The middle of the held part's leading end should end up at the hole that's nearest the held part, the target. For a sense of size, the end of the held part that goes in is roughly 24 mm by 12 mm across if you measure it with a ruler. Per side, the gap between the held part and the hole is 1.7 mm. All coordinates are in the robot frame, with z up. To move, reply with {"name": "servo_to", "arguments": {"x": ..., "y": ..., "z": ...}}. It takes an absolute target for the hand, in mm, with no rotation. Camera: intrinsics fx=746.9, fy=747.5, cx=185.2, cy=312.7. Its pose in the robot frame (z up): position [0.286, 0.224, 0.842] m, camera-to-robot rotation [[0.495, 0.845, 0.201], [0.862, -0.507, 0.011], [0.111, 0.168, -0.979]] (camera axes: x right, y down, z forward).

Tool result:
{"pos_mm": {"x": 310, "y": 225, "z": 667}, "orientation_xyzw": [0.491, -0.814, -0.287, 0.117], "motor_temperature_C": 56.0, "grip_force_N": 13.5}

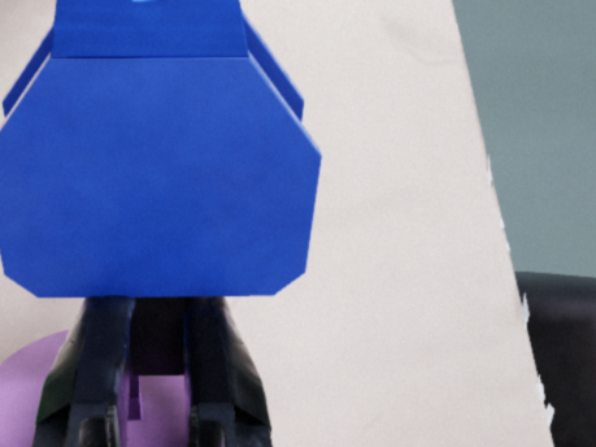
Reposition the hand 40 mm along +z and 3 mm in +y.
{"name": "servo_to", "arguments": {"x": 310, "y": 228, "z": 707}}
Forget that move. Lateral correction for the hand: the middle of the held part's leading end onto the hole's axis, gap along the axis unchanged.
{"name": "servo_to", "arguments": {"x": 304, "y": 214, "z": 667}}
